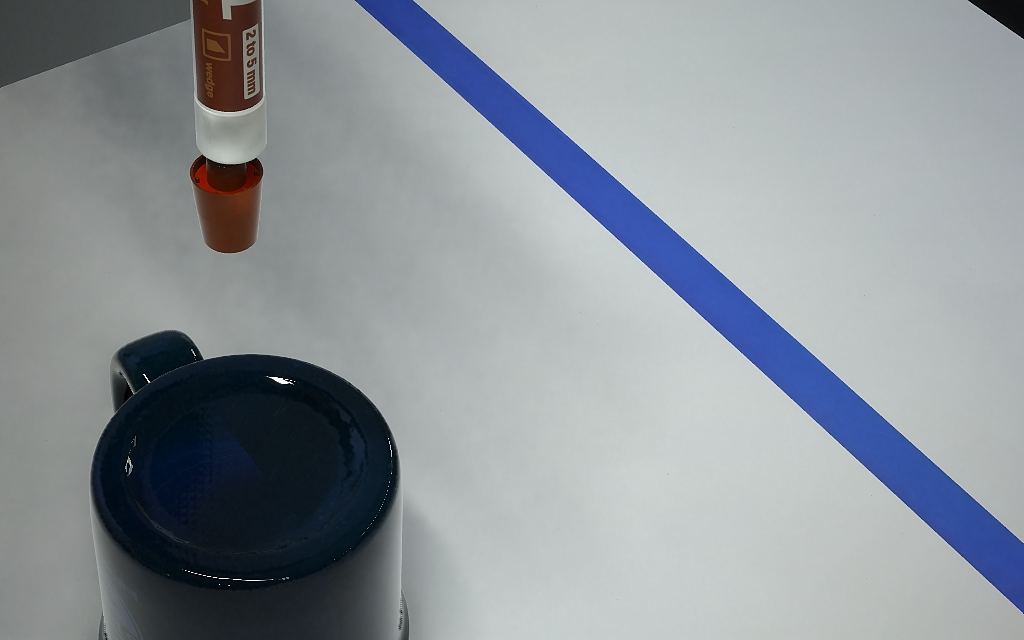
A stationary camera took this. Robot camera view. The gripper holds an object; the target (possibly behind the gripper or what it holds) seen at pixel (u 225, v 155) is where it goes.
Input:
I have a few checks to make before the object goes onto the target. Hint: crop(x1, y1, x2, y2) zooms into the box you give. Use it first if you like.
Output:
crop(90, 0, 300, 210)
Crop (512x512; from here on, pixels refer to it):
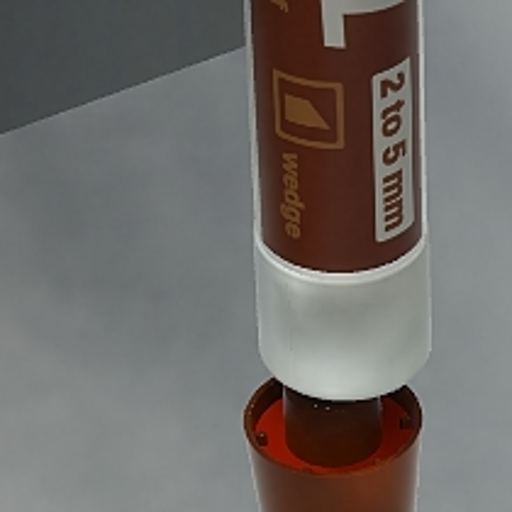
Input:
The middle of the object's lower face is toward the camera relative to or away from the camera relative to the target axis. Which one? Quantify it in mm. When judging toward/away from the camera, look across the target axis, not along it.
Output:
toward, 2.9 mm
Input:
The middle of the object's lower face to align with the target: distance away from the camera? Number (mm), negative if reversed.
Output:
2.9
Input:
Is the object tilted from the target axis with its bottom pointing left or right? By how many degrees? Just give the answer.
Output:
left, 1 degree
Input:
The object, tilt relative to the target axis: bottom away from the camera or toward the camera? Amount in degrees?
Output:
away, 1 degree
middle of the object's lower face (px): [345, 346]
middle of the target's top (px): [330, 379]
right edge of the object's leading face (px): [431, 344]
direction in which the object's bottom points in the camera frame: [-0.08, 0.70, 0.71]
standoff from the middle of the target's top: 6.8 mm
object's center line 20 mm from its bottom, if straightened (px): [337, 194]
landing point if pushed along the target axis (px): [348, 396]
